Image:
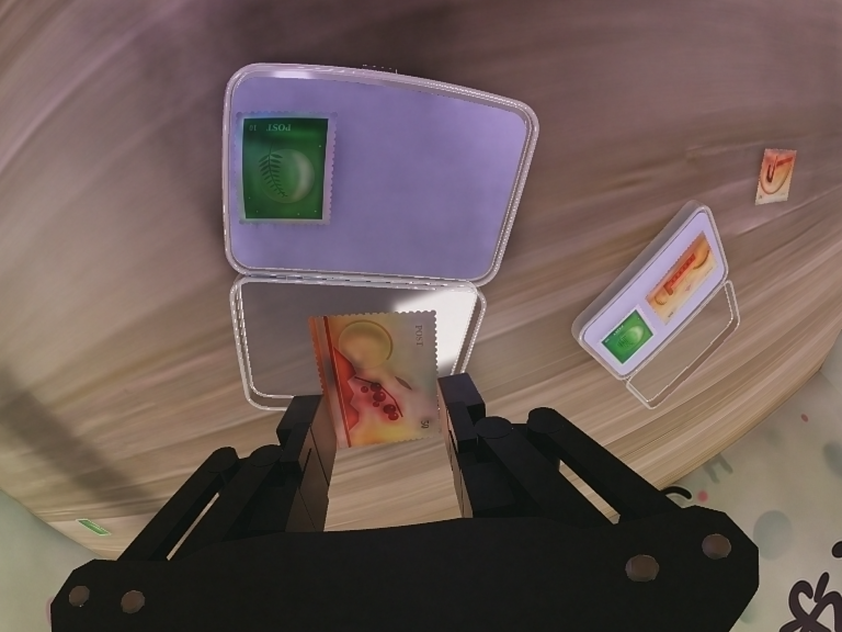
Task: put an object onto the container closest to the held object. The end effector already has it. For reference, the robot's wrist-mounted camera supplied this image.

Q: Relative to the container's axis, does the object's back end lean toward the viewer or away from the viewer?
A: Toward
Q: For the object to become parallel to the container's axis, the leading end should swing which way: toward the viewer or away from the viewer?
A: Toward
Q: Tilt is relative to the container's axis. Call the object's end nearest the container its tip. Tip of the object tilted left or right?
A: Right
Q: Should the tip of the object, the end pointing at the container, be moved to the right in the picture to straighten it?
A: No
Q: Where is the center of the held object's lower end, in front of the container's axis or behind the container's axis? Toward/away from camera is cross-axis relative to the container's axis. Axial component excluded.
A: Behind
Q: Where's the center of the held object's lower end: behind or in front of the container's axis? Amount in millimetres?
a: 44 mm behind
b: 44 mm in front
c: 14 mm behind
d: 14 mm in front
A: c
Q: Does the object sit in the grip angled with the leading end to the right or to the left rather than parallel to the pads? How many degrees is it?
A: Unclear from this view: somewhere between 20° left and 13° right. I'd look again from closer, or from another side.
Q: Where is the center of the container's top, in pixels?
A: (364, 280)
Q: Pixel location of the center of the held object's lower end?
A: (379, 383)
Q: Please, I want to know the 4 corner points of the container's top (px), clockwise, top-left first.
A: (227, 59), (546, 105), (450, 410), (247, 410)
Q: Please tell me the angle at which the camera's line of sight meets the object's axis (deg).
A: 34
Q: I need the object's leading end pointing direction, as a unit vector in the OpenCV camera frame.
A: [-0.09, -0.40, 0.91]
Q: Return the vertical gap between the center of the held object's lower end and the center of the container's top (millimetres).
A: 28
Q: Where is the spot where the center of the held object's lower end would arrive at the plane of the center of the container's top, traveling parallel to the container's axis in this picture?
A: (370, 318)
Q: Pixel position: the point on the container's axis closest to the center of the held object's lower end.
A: (372, 342)
